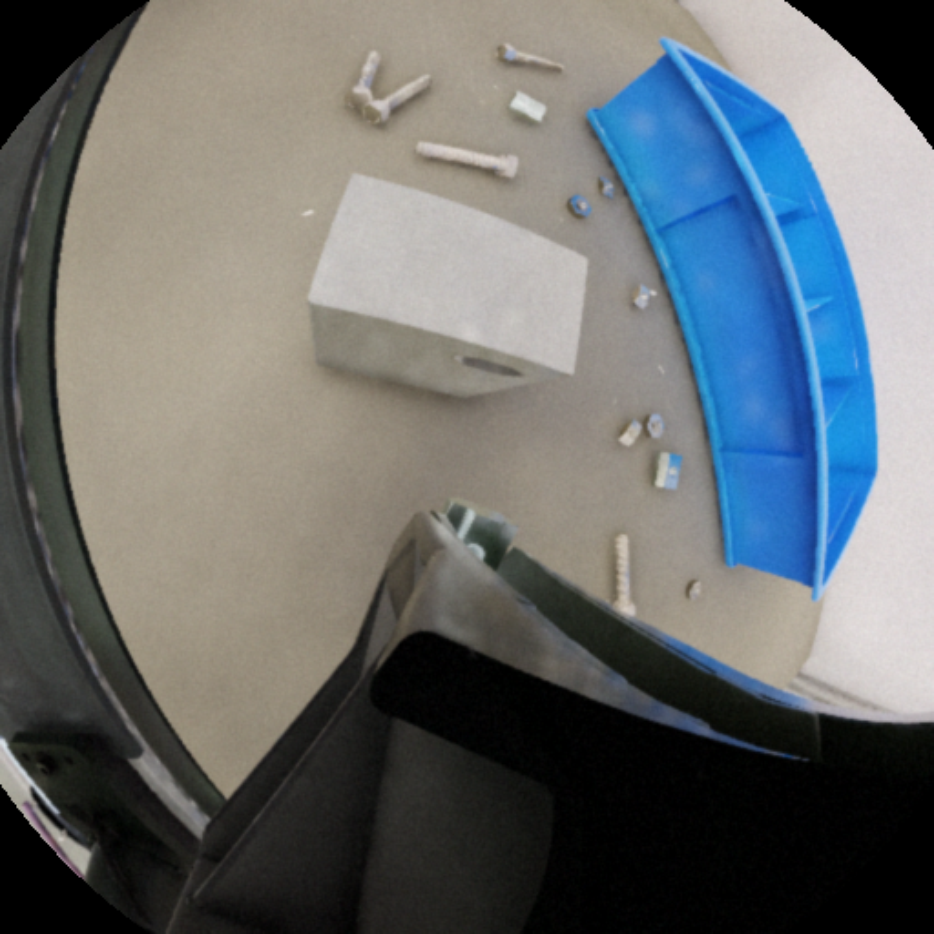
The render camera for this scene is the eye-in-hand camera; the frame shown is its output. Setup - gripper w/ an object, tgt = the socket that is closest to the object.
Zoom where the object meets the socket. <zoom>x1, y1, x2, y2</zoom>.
<zoom>350, 220, 670, 540</zoom>
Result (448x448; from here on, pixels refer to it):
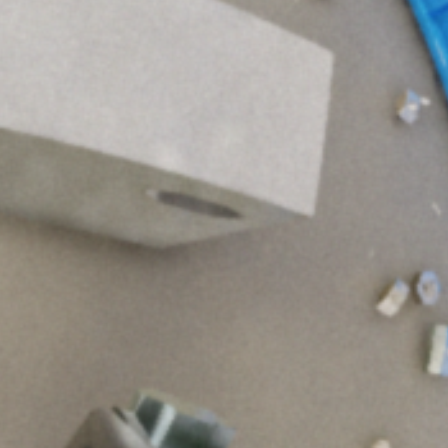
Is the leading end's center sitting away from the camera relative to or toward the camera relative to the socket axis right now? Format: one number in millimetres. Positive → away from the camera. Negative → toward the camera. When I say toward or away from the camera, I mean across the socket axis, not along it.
-12.1
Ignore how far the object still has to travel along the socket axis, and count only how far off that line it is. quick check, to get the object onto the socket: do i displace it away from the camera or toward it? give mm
away from the camera, 12.1 mm
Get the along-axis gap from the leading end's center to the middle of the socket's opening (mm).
35.9 mm
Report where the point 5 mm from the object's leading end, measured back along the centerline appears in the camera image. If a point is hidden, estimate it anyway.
(173, 433)
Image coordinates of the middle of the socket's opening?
(194, 205)
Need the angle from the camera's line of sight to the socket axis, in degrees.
76 degrees
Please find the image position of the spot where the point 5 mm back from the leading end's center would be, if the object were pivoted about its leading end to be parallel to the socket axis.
(181, 436)
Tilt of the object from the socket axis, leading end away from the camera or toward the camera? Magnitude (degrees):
Toward, 5 degrees
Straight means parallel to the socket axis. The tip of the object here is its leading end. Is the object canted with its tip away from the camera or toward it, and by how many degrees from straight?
Tip toward the camera, 5°
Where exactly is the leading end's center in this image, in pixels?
(187, 407)
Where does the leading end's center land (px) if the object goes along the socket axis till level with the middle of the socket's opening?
(227, 193)
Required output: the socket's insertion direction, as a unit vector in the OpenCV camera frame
[0.19, -0.98, -0.02]
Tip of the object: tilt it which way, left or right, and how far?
15° to the left
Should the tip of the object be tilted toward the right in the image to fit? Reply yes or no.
no
